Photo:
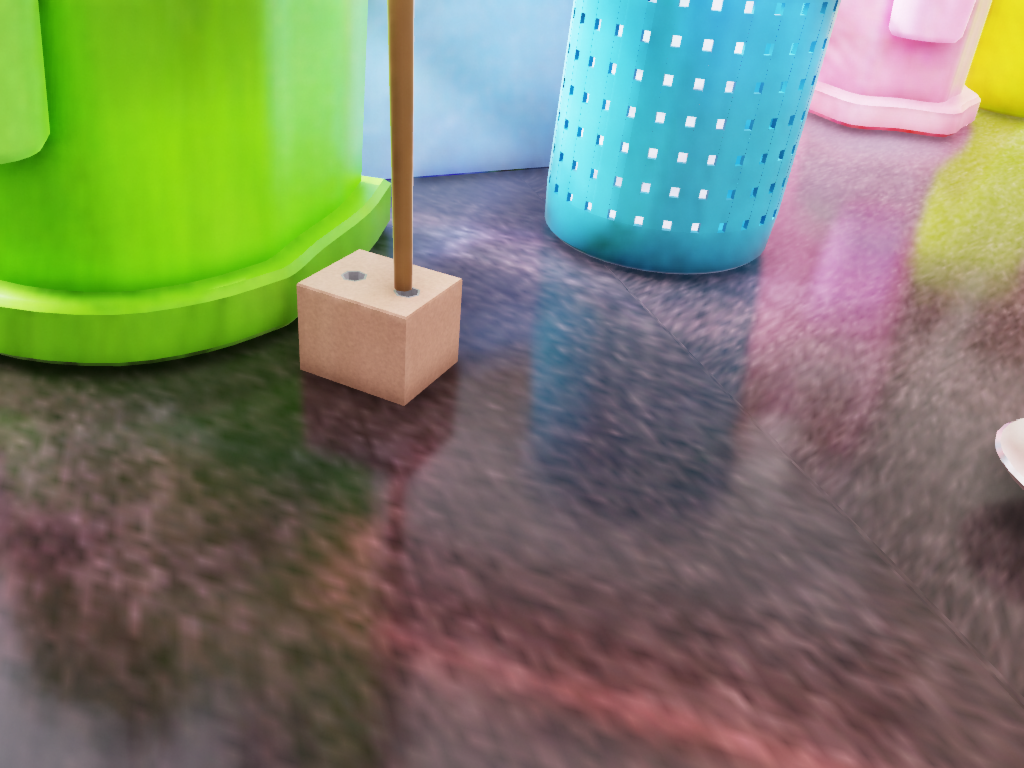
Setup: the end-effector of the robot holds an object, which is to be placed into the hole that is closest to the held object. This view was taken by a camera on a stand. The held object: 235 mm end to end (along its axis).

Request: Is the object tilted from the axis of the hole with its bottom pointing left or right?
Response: right

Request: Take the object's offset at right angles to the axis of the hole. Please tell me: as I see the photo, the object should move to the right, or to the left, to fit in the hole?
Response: To the right

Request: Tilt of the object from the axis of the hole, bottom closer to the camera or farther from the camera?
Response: closer

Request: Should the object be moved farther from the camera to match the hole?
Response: No

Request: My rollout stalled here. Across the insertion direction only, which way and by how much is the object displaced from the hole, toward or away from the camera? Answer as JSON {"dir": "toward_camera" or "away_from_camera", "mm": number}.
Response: {"dir": "away_from_camera", "mm": 1.3}
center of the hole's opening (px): (407, 291)
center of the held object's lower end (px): (403, 288)
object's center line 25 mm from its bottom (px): (402, 187)
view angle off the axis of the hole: 64.4°
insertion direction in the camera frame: [-0.08, 0.85, 0.51]
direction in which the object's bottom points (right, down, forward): [-0.05, 0.89, 0.46]
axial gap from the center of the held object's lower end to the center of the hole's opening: 0.4 mm
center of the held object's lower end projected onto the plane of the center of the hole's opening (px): (403, 289)
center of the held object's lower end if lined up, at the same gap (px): (407, 290)
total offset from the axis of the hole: 1.6 mm
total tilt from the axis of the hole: 3.9°
